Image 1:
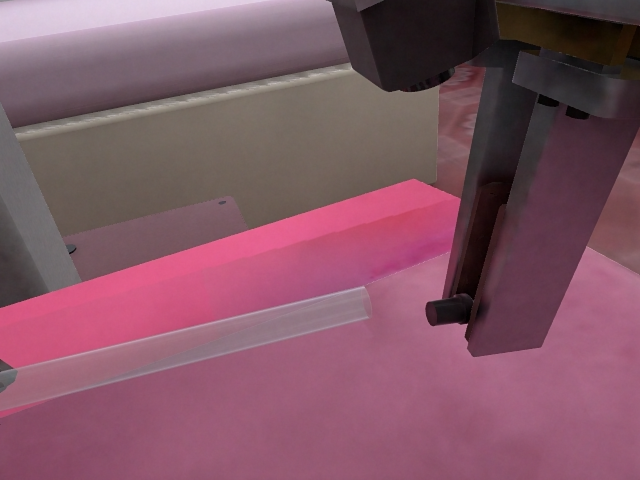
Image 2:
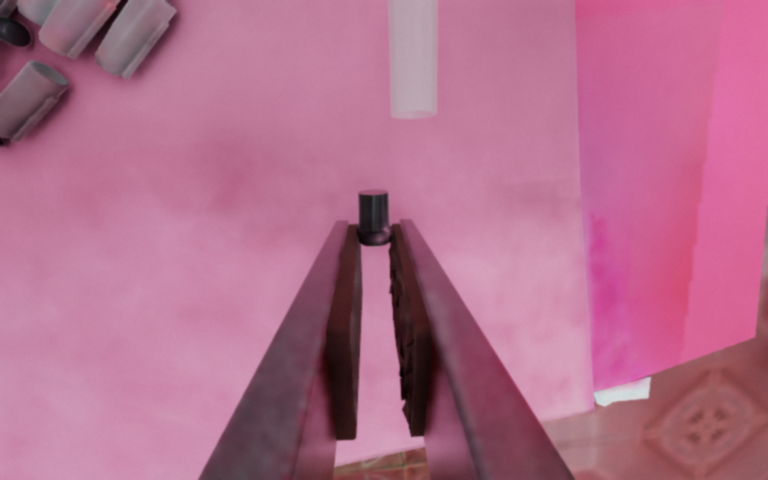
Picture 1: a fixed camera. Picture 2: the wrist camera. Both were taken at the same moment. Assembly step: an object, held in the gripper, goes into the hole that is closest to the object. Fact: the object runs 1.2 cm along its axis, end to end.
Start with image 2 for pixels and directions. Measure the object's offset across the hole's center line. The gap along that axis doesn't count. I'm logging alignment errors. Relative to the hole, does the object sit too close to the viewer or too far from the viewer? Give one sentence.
It sits too far from the viewer.
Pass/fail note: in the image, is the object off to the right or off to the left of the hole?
Off to the left
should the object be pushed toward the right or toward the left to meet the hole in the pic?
toward the right
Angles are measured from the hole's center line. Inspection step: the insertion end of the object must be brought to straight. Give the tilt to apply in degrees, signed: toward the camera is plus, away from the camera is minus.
-6.3°
